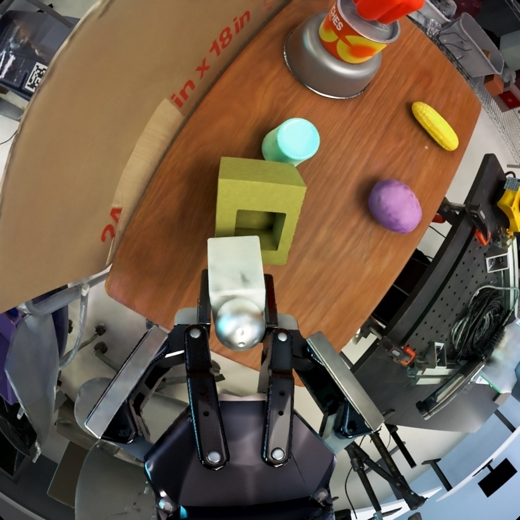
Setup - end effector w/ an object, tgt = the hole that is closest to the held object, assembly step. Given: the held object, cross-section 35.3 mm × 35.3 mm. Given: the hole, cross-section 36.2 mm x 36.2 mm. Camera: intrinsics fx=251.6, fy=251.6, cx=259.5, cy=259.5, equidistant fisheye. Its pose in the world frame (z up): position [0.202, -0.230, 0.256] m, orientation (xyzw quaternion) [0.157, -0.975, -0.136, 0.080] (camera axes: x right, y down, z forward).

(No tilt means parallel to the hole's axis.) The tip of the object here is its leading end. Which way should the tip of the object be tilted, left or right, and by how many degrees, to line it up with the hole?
Right, 2 degrees
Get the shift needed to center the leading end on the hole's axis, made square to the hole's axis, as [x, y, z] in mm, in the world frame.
[-14.8, -14.5, 4.5]
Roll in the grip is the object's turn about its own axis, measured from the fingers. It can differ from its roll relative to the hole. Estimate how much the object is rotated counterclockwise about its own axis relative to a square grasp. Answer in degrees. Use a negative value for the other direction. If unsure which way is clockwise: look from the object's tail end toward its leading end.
9
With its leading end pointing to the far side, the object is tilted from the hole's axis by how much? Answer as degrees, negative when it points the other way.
11
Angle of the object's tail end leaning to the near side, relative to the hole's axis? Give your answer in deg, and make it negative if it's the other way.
11
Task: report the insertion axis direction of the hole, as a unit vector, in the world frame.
[0.13, -0.41, -0.90]
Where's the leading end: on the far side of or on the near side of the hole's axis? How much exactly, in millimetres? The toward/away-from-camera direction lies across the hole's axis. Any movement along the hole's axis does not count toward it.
Far side, 8.4 mm
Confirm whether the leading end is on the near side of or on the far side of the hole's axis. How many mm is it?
Far side, 8.4 mm
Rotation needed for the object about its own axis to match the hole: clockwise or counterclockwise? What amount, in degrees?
Clockwise, 7 degrees
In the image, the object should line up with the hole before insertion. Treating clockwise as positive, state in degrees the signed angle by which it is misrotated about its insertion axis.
-7°
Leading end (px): (234, 258)
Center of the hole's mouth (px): (258, 231)
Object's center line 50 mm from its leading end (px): (237, 304)
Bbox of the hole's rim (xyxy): [232, 209, 286, 251]
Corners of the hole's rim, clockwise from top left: (236, 209), (286, 213), (277, 251), (232, 248)
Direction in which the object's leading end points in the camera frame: [-0.12, -0.52, 0.85]
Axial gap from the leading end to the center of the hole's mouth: 18.5 mm
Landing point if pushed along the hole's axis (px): (233, 242)
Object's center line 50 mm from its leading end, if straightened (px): (235, 315)
